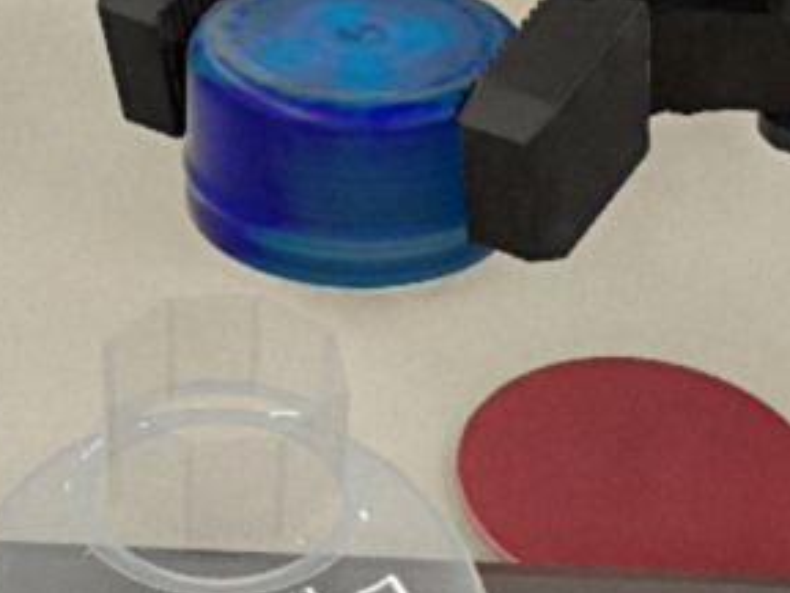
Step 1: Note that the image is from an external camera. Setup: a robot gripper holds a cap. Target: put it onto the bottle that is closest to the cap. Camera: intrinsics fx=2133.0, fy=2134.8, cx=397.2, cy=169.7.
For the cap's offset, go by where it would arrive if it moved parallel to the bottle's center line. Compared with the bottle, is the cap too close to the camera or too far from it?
Too close
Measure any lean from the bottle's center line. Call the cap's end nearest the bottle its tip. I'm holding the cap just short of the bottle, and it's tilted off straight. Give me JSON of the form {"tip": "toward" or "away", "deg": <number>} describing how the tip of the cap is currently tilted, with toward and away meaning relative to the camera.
{"tip": "toward", "deg": 4.6}
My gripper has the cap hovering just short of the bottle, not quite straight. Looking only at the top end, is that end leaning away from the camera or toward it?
Away from the camera.
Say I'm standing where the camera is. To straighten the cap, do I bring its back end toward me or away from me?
Toward
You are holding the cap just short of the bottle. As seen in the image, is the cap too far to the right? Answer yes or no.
Yes
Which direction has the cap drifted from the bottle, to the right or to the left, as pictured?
It has drifted to the right.
